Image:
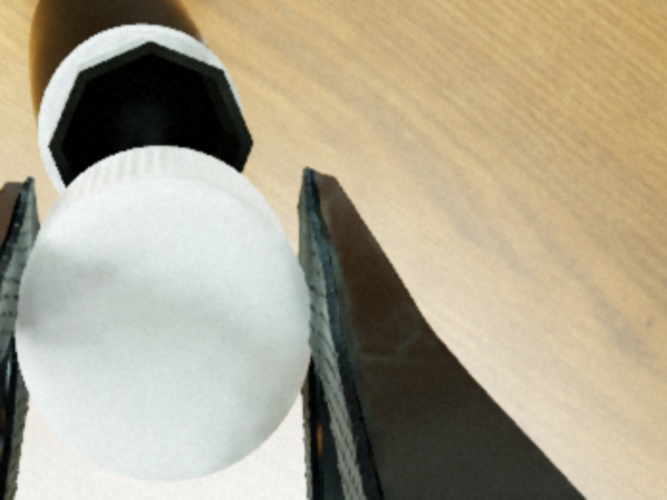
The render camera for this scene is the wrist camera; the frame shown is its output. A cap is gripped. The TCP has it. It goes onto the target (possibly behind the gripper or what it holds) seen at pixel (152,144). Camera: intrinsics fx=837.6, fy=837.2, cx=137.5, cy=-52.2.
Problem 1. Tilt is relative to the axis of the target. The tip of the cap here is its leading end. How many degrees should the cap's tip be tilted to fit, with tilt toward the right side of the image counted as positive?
-5.2°
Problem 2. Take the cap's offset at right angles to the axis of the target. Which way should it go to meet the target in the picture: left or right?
Left
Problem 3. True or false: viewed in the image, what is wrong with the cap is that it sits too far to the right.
True
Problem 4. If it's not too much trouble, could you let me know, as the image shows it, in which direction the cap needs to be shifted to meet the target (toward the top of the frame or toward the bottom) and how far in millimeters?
Toward the top of the frame, 14.9 mm
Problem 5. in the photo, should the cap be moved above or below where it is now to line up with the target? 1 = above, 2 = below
1
